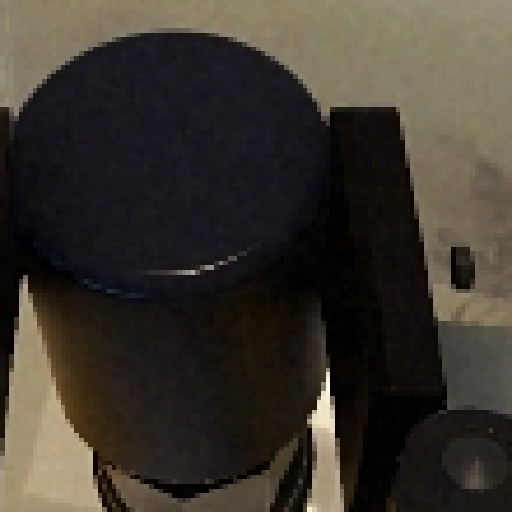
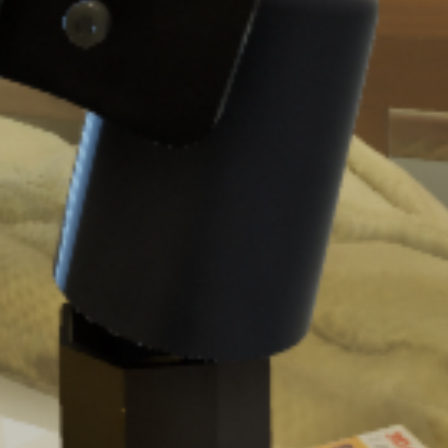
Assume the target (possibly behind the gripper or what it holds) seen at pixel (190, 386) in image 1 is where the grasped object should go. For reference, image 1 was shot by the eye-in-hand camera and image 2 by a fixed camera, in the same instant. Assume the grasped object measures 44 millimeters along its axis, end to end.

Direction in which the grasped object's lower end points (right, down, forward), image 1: [0.03, 0.61, 0.79]
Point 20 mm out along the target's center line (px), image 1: (181, 343)
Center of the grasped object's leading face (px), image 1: (191, 354)
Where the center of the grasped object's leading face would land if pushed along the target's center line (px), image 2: (182, 318)
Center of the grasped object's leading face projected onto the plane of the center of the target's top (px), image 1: (192, 363)
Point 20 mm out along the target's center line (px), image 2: (158, 166)
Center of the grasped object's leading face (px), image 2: (181, 287)
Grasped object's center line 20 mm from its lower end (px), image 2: (213, 141)
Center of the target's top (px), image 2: (161, 316)
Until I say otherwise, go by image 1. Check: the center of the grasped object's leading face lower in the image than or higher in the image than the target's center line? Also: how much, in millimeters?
Higher, 3.0 mm
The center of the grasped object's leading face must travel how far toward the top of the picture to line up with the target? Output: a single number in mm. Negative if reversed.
-3.0
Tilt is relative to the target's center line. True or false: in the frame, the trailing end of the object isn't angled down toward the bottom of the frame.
True
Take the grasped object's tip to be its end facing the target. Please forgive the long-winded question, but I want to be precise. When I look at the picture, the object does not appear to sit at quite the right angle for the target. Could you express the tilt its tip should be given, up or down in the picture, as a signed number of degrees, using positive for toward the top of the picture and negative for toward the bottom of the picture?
+13°
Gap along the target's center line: 4.2 mm
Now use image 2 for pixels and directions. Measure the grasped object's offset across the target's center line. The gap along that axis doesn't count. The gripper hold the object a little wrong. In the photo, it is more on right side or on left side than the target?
Right side
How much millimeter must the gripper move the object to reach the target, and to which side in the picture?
2.8 mm to the left
